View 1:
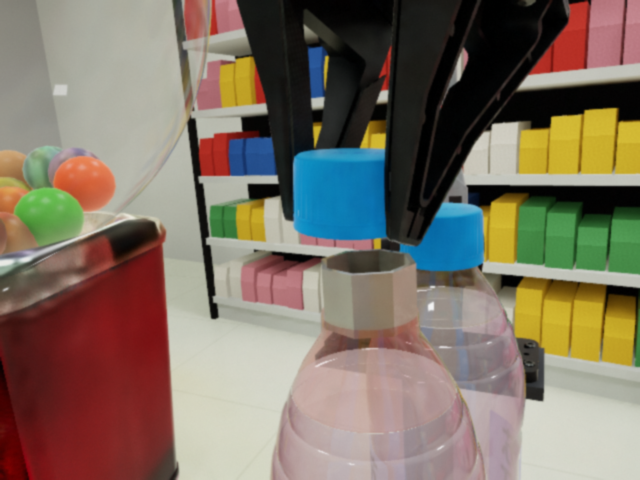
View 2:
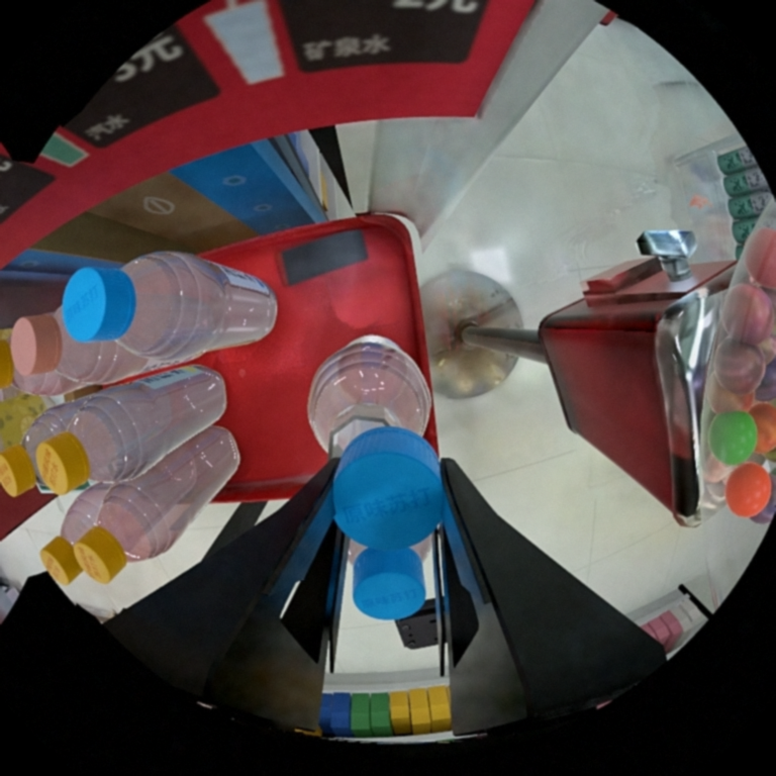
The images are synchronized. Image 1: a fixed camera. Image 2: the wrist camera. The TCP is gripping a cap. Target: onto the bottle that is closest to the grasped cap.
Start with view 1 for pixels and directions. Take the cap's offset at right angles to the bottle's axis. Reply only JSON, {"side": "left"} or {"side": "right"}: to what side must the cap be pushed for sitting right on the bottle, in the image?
{"side": "right"}

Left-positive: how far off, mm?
3.9 mm

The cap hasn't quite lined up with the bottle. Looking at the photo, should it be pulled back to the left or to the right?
It should be pulled back to the right.

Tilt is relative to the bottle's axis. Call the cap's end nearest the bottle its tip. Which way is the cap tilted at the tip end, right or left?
Left

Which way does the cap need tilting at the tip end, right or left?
Right

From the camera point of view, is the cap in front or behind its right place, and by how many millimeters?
Behind, 7.8 mm

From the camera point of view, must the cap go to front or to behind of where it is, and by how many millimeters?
To front, 7.8 mm

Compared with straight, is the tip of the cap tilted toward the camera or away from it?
The tip is tilted 3° away from the camera.

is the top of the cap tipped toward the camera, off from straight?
yes

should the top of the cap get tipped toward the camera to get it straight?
no
